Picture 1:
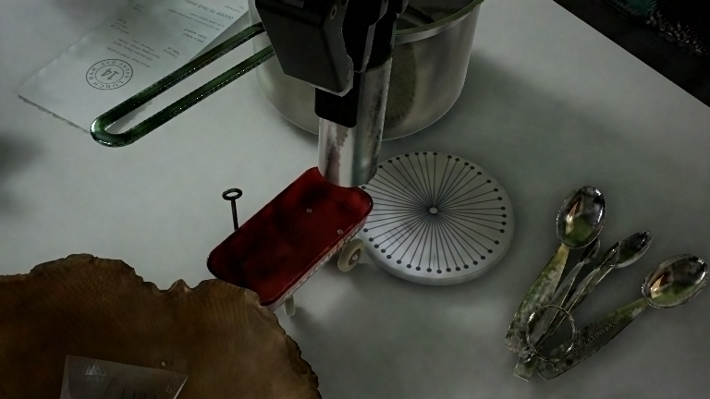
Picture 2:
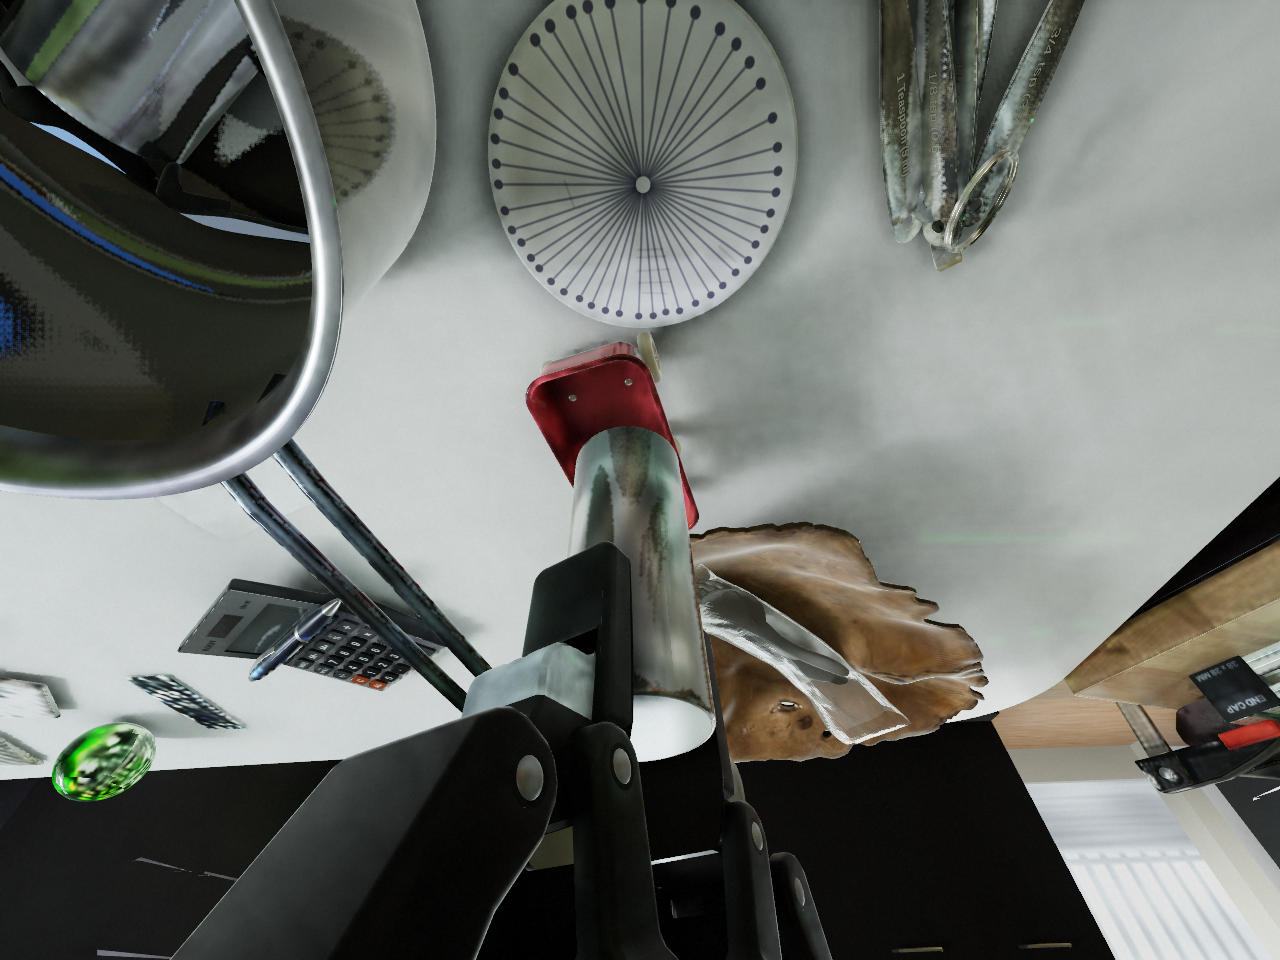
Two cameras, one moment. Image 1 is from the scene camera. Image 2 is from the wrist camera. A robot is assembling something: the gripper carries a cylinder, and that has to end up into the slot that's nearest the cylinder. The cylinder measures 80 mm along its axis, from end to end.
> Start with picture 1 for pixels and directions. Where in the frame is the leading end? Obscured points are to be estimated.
[347, 164]

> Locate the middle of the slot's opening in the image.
[292, 230]

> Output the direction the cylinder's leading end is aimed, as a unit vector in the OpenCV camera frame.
[-0.07, 0.64, 0.77]

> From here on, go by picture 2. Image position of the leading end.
[627, 467]

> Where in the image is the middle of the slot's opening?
[621, 467]

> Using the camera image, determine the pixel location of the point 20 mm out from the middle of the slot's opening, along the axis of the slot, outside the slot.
[621, 501]

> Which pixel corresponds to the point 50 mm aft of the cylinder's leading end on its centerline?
[630, 600]

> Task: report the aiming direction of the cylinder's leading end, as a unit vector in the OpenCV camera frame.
[-0.03, -0.66, 0.75]

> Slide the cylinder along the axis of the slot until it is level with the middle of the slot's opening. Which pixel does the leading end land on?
[627, 399]

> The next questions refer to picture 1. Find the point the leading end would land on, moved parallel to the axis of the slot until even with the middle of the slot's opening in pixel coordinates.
[345, 209]

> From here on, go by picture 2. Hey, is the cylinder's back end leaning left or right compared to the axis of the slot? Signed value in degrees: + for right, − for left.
1

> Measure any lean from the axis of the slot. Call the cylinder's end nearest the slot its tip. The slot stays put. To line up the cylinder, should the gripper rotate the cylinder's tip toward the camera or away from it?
Rotate the tip 2° toward the camera.

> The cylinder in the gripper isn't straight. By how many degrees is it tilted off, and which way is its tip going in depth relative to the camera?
2°, tip away from the camera

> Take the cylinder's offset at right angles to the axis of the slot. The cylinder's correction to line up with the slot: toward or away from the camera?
Away

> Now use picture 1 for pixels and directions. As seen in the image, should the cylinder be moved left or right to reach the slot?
Left

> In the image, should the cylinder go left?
Yes
